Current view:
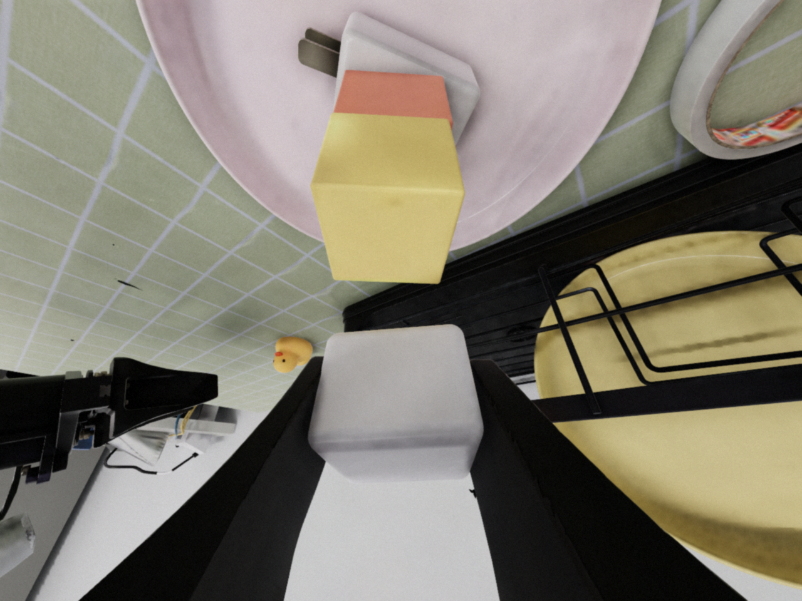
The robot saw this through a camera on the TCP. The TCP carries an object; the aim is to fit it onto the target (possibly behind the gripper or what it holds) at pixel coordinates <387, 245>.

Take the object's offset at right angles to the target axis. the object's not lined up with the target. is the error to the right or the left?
to the right

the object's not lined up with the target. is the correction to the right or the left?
to the left

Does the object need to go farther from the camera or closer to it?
Closer to the camera, by 22.1 mm.

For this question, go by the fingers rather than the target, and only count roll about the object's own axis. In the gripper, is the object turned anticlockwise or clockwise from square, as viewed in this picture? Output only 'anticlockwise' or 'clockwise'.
anticlockwise

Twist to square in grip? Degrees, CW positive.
+8°

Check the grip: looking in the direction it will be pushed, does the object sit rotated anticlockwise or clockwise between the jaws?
It sits rotated anticlockwise between the jaws.

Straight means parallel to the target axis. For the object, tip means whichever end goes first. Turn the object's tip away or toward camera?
toward

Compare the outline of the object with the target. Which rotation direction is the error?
Counterclockwise
